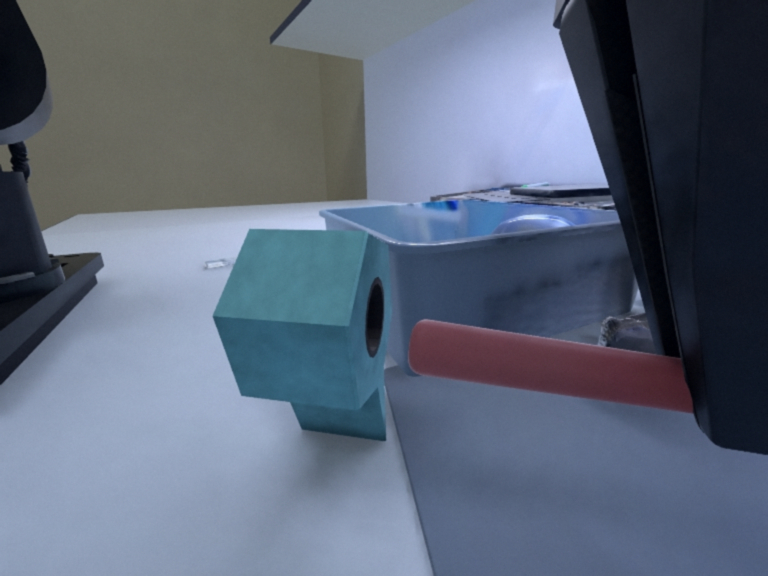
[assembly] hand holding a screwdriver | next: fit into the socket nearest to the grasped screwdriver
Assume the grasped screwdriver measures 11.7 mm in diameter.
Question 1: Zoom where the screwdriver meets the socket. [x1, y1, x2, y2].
[310, 240, 550, 480]
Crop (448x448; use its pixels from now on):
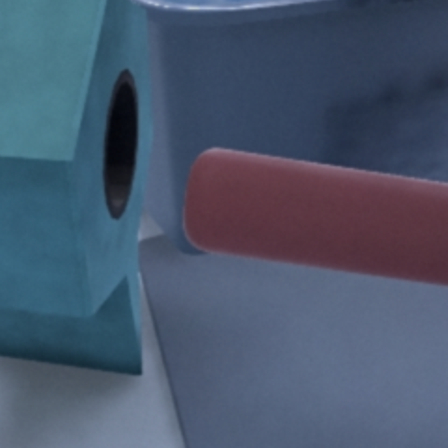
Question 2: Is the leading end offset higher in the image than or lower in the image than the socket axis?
Lower
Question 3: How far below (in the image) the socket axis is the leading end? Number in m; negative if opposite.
0.0056
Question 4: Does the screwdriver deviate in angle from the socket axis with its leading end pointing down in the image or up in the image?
Up
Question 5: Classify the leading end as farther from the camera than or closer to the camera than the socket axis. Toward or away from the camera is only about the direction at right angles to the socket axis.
Closer
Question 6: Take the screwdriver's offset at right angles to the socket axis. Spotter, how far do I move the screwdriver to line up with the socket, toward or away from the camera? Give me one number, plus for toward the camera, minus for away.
-5.2 mm
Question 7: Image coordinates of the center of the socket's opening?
[122, 143]
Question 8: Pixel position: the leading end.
[188, 196]
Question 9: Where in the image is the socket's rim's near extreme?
[107, 140]
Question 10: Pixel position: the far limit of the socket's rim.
[135, 146]
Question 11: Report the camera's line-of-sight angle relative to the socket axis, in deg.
77°
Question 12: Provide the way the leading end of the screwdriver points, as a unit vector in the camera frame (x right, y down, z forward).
[-0.97, -0.12, 0.22]
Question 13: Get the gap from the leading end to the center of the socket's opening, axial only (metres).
0.0093 m
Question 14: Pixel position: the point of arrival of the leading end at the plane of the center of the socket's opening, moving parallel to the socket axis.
[109, 189]
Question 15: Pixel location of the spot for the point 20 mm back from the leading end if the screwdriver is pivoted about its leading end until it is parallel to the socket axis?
[370, 211]
